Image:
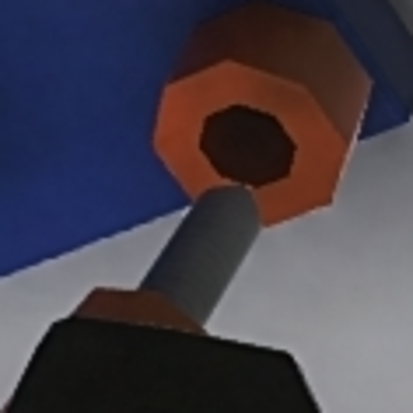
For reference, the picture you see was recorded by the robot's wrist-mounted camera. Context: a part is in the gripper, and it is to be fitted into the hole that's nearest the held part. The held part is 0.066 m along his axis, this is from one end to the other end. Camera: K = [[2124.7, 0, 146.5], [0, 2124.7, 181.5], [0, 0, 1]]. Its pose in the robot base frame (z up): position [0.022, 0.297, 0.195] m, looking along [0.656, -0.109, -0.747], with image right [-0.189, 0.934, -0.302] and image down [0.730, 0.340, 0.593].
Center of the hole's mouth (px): (247, 146)
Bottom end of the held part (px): (239, 198)
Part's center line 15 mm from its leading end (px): (189, 277)
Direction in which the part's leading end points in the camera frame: [0.34, -0.48, 0.81]
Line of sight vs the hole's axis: 39.7 degrees
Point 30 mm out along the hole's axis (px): (161, 333)
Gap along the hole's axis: 13 mm
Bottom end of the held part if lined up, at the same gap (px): (212, 222)
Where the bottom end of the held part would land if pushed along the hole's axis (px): (273, 122)
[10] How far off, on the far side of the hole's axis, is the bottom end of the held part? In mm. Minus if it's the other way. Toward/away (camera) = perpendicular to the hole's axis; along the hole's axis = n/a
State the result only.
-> -4
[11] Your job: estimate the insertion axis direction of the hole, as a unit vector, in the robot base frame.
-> [0.00, 0.00, -1.00]
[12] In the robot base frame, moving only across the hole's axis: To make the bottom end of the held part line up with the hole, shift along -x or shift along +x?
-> +x
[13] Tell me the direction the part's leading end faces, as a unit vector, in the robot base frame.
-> [0.11, 0.07, -0.99]
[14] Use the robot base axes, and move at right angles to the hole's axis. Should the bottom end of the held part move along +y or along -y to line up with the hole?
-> -y
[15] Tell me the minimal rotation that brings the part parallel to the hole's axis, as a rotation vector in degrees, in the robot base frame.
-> [-4, 6, 0]
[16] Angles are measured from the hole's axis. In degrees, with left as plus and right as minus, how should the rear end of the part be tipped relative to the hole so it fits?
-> -4.6°
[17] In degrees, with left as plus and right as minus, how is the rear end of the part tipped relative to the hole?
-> +4.6°
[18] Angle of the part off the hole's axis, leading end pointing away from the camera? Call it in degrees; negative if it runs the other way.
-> 6.0
